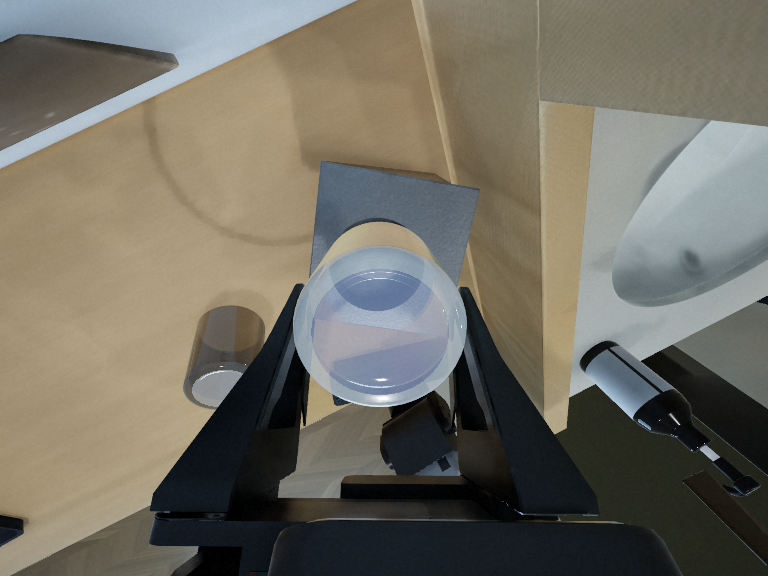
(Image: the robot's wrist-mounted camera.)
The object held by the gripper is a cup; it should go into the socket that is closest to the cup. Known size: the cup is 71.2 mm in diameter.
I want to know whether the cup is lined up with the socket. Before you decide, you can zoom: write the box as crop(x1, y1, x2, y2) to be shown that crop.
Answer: crop(280, 190, 480, 390)
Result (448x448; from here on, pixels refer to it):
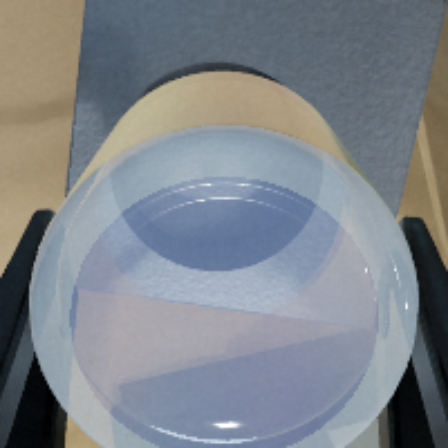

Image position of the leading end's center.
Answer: (222,202)

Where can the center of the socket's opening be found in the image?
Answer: (217,171)

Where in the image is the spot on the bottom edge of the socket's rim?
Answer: (217,271)

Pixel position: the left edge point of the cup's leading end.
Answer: (93,202)

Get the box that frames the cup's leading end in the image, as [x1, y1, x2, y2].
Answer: [93, 71, 350, 320]

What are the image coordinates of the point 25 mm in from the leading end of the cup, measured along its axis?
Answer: (223,228)

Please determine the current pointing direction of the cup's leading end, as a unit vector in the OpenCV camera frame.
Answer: [-0.02, -0.28, 0.96]

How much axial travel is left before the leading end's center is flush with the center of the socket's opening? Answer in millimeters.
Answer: Can't tell exactly when looking along the axis: roughly 50 to 76 mm. A side view would settle it.

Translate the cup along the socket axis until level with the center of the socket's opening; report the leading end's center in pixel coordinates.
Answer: (220,162)

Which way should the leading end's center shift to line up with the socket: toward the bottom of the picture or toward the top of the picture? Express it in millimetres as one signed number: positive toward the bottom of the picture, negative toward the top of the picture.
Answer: 3.3

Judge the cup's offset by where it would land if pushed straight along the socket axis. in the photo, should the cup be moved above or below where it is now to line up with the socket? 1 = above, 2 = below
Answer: 2
